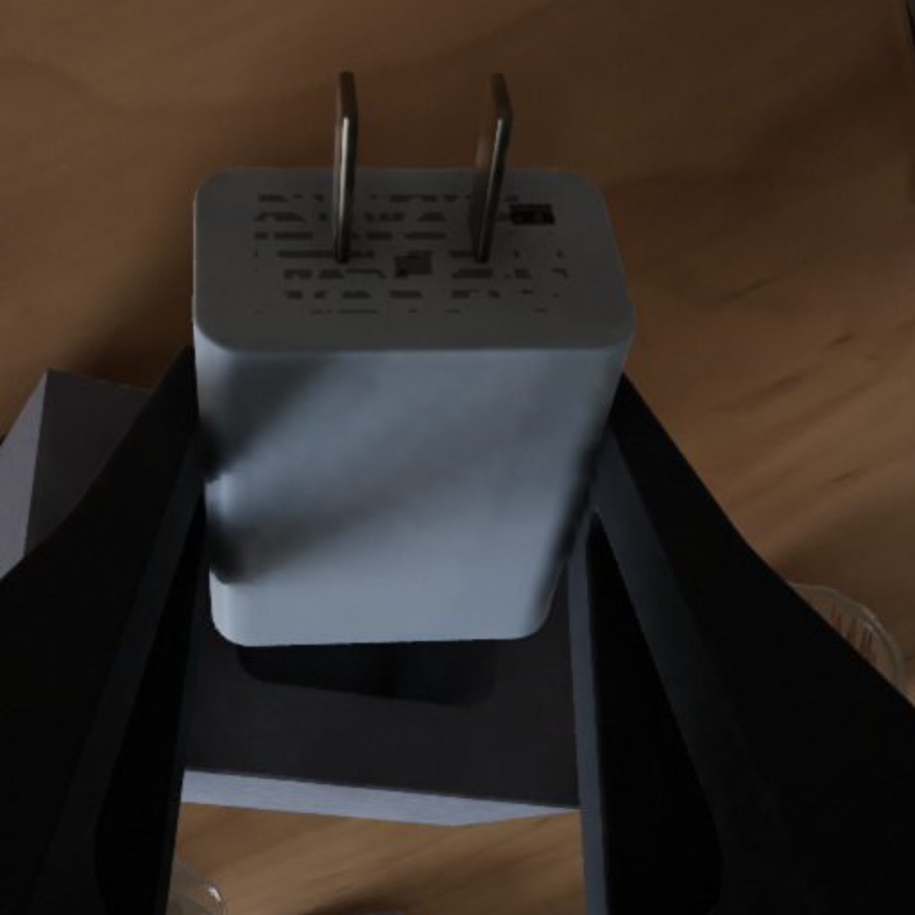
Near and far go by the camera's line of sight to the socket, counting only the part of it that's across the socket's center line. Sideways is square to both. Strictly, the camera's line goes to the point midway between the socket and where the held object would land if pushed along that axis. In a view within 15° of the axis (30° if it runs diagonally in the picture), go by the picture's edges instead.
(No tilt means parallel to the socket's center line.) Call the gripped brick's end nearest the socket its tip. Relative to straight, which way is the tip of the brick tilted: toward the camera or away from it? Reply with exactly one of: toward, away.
away

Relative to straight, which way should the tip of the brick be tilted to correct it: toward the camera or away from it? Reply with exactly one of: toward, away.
toward

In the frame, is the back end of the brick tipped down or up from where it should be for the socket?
up

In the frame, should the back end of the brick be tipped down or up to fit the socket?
down

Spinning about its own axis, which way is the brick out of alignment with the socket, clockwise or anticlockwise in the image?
It's out anticlockwise.

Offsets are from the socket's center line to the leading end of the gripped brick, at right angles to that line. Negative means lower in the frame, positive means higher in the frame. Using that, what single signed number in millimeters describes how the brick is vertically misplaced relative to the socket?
+5.3 mm

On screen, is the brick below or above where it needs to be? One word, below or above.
above

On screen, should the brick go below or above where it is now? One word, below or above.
below

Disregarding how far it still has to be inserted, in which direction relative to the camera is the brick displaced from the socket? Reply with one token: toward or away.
toward

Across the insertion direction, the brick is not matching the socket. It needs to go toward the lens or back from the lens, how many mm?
Back from the lens, 10.8 mm.

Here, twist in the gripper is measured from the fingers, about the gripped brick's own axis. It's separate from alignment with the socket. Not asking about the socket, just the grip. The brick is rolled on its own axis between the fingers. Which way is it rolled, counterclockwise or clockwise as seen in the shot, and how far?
Counterclockwise, 5.2°

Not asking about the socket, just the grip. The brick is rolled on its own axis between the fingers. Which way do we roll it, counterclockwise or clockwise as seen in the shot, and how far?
Clockwise, 5.2°

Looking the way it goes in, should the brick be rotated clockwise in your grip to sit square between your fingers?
Yes
